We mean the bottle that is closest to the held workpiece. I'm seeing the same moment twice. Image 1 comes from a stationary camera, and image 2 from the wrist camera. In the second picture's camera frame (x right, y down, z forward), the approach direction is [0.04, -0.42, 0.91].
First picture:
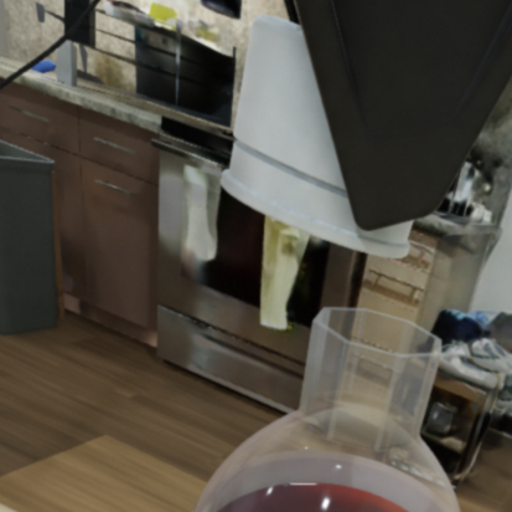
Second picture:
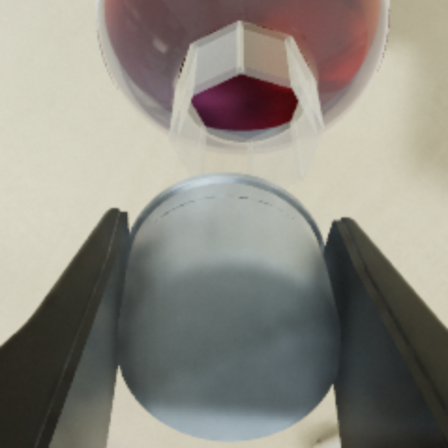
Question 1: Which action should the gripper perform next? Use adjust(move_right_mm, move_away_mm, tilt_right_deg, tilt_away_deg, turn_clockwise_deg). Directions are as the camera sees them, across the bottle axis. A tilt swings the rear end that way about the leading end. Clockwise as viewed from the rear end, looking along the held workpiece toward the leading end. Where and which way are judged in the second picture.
adjust(3.5, -14.1, -1, 6, 0)
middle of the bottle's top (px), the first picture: (381, 330)
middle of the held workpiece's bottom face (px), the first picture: (319, 220)
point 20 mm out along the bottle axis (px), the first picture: (406, 221)
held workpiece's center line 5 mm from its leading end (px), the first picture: (327, 190)
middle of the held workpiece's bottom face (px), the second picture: (224, 262)
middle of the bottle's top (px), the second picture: (245, 135)
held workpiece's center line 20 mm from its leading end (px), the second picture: (226, 338)
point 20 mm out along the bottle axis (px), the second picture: (247, 200)
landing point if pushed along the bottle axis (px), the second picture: (225, 206)
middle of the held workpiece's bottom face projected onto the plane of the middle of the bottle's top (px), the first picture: (305, 310)
